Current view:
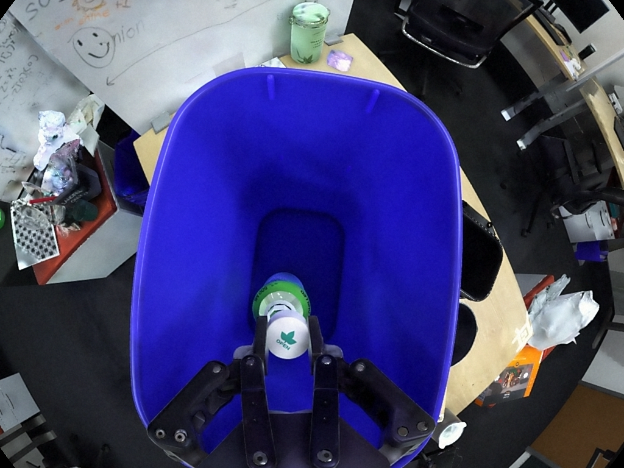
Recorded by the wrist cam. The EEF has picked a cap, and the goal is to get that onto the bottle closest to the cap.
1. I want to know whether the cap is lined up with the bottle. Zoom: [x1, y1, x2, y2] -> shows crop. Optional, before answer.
[220, 270, 320, 370]
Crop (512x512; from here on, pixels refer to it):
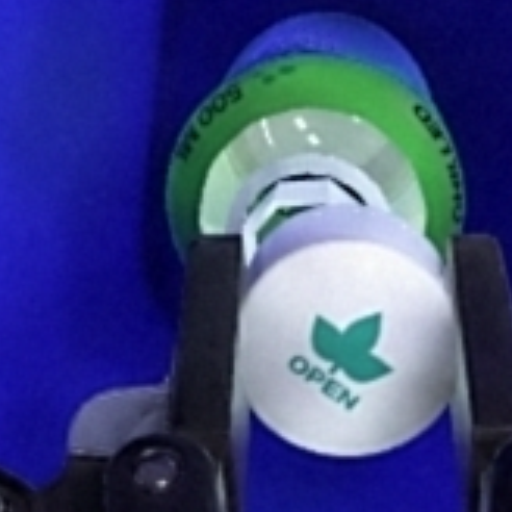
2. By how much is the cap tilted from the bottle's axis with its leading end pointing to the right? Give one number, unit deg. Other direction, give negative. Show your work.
Leading end at (346, 305)
20 mm back along its center line: (347, 350)
If it were straight, that would be at (345, 347)
The difference has a component of 1.7 px to the right
At about 7.96 px/mm, that's 1.7 / 7.96 = 0.2 mm
Its rear end leans asin(0.2 / 20) = 1° that way, so its leading end points to the left
Answer: -1
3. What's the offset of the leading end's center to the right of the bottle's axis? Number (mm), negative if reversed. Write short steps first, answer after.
Leading end at (346, 305), bottle at (306, 260)
Gap along the axis ≈ 48.4 mm
Pushed straight on, it lands at (347, 231)
Its miss has a component of 40.7 px to the right
Scale that way ≈ 5.68 px/mm
Offset = 40.7 / 5.68 = 7.2 mm
Answer: 7.2
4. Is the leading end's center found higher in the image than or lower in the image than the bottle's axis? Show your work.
Leading end at (346, 305), bottle at (306, 260)
Gap along the axis ≈ 48.4 mm
Pushed straight on, it lands at (347, 231)
Its miss has a component of 29.7 px toward the top of the picture
Scale that way ≈ 5.45 px/mm
Offset = 29.7 / 5.45 = 5.4 mm
Answer: higher
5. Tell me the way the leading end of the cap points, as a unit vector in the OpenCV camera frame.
[-0.10, 0.07, 0.99]
